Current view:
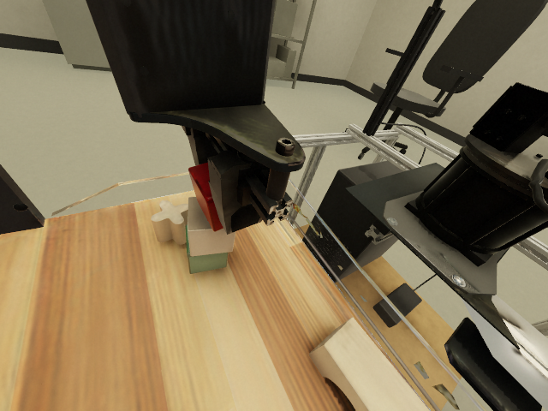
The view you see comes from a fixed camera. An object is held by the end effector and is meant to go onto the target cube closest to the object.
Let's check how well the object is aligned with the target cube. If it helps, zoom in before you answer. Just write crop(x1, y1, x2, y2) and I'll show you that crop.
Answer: crop(150, 140, 290, 280)
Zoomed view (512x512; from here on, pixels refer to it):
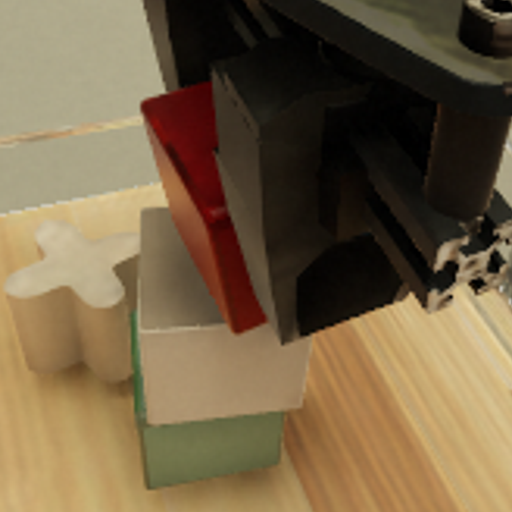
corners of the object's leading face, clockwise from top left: x=173, y=223, x=324, y=170, x=396, y=271, x=233, y=342
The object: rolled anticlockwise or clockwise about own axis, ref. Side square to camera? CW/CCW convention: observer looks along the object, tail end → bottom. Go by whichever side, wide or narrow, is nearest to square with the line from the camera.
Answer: anticlockwise
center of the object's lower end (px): x=283, y=247
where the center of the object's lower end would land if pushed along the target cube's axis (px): x=281, y=268
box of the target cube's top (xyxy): [136, 200, 318, 332]
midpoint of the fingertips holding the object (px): x=286, y=225
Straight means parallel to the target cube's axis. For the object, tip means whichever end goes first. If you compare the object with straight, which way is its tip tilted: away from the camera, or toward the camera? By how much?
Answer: Away from the camera, 4.4 degrees
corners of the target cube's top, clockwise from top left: x=138, y=204, x=296, y=200, x=318, y=318, x=136, y=332
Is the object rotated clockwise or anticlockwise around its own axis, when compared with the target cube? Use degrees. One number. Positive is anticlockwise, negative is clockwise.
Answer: 17.4
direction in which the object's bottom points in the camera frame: [-0.09, 0.65, 0.75]
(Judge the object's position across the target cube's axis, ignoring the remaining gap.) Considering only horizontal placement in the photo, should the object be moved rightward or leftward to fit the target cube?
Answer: It should be moved leftward.
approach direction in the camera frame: [-0.21, 0.71, 0.67]
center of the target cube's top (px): x=225, y=259
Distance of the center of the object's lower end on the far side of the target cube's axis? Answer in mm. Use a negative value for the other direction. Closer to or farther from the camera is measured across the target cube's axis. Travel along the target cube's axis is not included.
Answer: -2
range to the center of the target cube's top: 14.1 cm
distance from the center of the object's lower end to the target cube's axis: 10 mm
